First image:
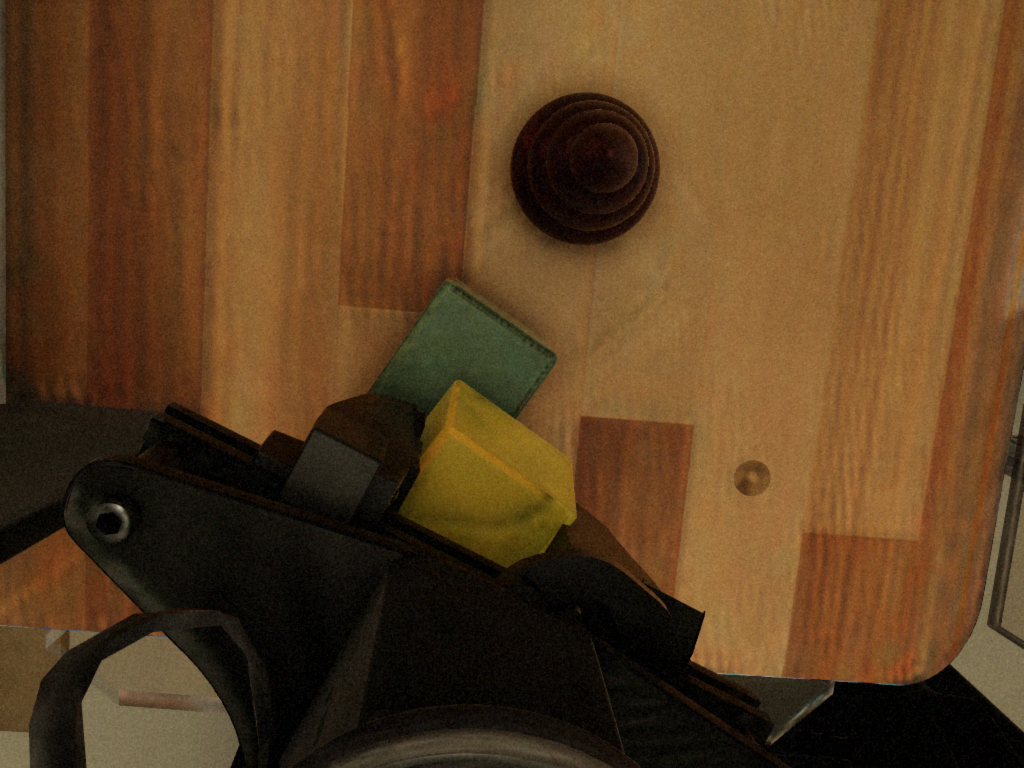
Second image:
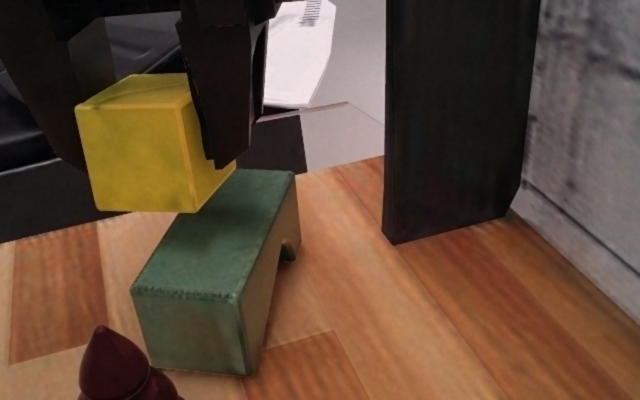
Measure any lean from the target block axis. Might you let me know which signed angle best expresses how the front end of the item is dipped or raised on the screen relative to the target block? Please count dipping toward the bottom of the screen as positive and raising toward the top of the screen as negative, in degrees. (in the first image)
-8°
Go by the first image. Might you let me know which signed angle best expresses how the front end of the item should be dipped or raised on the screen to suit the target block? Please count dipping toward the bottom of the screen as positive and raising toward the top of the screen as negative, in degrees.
+8°
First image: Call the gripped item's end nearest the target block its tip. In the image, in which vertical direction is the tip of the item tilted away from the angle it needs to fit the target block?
Up
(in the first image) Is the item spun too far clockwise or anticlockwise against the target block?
clockwise
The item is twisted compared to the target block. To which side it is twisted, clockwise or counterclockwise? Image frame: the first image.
Clockwise
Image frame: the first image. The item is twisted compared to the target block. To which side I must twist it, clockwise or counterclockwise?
Counterclockwise
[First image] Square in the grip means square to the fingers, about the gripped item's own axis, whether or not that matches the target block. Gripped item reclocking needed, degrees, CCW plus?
+8°
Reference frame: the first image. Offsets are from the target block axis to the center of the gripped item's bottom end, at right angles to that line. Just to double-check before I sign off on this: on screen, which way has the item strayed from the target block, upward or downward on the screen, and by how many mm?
Downward, 4.9 mm
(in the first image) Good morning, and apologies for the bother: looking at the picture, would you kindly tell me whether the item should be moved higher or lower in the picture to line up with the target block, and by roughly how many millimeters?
Higher, by 4.9 mm
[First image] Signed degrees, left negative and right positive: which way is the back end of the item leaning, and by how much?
-2°
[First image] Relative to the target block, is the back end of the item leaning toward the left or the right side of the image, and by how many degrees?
Toward the left side, 2 degrees
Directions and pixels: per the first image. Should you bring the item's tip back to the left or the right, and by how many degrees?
The left, 2°
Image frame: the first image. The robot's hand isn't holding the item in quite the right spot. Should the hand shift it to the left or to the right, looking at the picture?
It should shift it to the left.
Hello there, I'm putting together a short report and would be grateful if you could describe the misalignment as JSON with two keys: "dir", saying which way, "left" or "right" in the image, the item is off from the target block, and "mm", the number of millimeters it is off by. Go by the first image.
{"dir": "right", "mm": 11.1}
